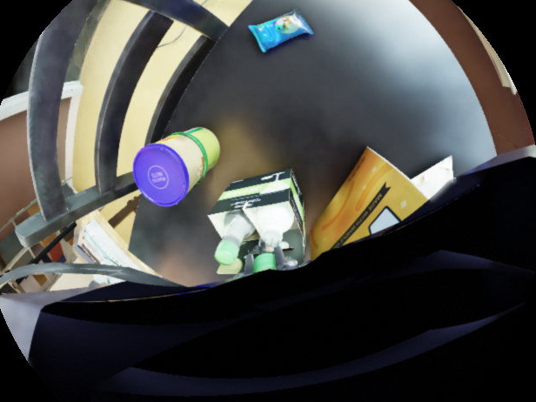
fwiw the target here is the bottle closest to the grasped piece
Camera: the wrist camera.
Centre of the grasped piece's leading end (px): (266, 261)
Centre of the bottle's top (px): (268, 253)
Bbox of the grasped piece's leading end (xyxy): [253, 252, 279, 269]
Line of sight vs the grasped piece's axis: 47 degrees
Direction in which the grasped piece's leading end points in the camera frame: [-0.05, -0.52, 0.86]
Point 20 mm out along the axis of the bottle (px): (265, 267)
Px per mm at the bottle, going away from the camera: 0.7
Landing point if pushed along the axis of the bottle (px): (267, 254)
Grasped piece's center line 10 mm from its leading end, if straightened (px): (265, 268)
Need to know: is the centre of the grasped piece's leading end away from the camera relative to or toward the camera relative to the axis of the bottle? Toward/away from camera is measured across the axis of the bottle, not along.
Away
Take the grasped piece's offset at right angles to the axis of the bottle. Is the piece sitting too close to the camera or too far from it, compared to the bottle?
Too far
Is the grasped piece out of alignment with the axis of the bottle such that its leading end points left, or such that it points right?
Left
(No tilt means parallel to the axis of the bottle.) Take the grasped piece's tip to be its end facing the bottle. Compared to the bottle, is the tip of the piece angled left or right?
Left.
